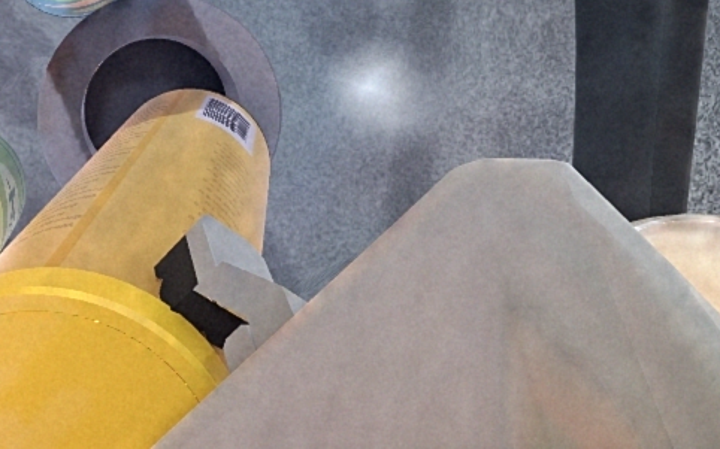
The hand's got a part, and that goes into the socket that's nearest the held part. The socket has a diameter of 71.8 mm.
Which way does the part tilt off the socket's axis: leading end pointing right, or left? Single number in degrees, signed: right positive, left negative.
13.7
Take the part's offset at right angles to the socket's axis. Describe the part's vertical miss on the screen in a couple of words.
Too far down
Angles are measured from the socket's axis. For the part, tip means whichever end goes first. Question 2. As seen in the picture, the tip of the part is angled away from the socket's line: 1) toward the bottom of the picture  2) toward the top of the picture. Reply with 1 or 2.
2
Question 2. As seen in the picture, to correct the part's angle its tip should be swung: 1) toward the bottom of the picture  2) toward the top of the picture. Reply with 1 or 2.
1
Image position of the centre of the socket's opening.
(162, 114)
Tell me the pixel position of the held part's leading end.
(192, 163)
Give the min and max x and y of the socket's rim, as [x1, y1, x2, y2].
[81, 35, 240, 194]
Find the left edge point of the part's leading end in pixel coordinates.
(116, 159)
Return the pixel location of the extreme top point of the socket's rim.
(162, 34)
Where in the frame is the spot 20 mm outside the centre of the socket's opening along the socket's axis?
(165, 117)
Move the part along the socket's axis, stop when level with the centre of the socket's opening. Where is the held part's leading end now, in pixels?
(189, 160)
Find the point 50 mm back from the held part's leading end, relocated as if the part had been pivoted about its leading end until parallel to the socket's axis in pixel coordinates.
(207, 180)
